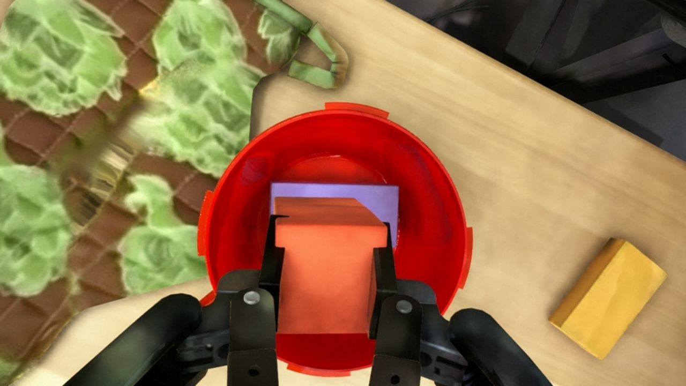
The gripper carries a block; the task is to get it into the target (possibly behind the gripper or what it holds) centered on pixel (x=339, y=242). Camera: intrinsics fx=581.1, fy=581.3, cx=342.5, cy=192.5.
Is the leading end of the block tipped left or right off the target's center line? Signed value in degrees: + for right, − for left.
-1
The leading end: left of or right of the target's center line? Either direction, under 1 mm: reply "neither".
Left
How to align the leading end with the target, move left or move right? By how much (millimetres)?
14.8 mm right
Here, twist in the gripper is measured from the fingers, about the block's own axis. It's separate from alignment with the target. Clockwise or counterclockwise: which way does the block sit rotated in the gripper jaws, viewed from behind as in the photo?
Counterclockwise
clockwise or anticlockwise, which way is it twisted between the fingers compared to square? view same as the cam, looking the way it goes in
anticlockwise
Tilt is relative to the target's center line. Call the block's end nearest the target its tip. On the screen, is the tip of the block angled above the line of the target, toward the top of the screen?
Yes
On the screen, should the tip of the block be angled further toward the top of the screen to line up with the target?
No
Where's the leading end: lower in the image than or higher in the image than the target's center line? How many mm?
7.6 mm higher
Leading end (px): (313, 236)
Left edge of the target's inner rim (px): (208, 244)
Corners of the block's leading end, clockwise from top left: (273, 196), (355, 197), (352, 275), (272, 275)
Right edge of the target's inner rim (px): (464, 241)
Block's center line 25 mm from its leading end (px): (317, 247)
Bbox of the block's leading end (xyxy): [272, 196, 355, 275]
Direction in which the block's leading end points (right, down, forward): [-0.11, -0.11, 0.99]
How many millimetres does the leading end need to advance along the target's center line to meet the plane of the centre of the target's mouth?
Hard to tell when looking along the axis: probably 12 to 43 mm. A look from the side would settle it.
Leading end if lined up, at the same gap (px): (346, 252)
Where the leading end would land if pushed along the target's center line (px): (310, 228)
